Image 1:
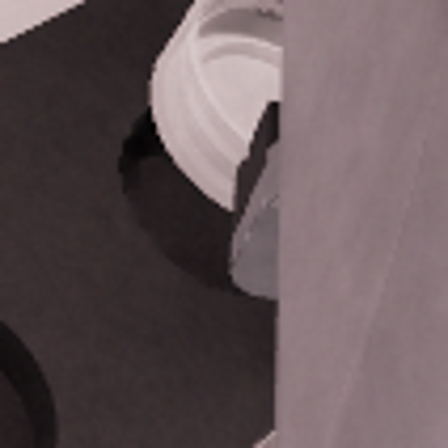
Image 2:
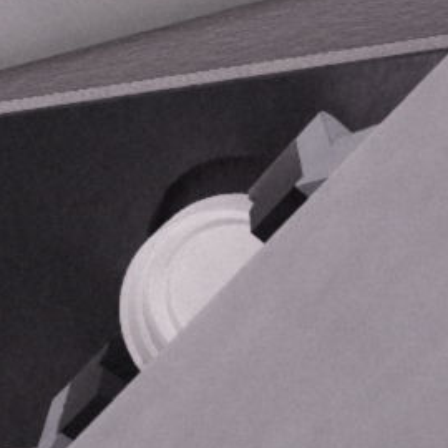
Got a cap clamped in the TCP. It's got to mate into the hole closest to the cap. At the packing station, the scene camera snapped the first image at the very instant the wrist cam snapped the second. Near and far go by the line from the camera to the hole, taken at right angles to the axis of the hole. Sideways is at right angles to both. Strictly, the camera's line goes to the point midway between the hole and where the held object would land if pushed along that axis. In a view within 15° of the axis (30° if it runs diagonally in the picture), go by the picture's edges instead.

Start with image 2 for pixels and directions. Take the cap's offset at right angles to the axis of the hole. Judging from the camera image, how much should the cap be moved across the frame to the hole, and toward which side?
2.3 mm toward the left
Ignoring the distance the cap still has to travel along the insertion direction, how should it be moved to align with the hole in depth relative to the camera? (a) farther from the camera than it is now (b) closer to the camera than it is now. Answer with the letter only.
b
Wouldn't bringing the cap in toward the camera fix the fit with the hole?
Yes
